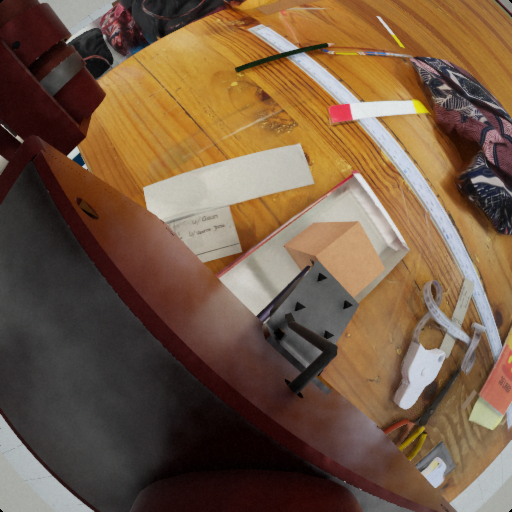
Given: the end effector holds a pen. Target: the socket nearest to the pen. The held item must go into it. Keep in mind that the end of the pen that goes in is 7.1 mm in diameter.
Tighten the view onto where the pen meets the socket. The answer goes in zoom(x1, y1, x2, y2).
zoom(280, 220, 380, 320)
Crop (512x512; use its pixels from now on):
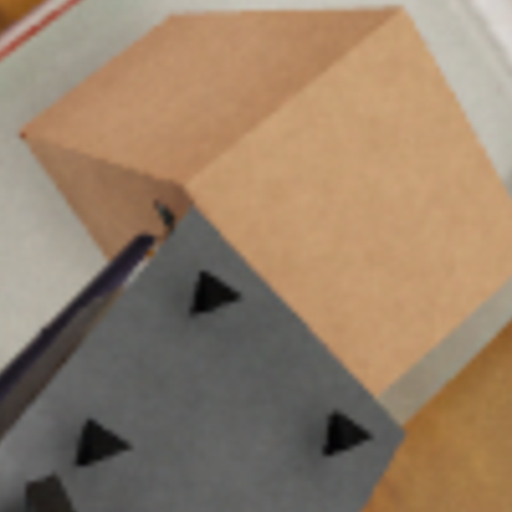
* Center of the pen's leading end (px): (159, 244)
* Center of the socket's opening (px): (178, 231)
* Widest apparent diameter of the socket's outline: 63 px
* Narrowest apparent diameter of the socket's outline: 13 px
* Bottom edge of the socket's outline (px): (198, 256)
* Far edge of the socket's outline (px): (173, 235)
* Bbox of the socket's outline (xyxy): [158, 205, 198, 256]
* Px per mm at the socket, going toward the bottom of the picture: 7.1
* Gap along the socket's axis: 0.30 cm
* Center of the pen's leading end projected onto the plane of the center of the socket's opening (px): (175, 231)
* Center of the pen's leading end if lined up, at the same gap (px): (162, 244)

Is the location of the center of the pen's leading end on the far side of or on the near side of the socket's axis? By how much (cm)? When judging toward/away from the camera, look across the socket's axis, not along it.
Hard to tell from this view: probably between 1.00 cm to the near side and 0.60 cm to the far side. A closer look or another angle would help.
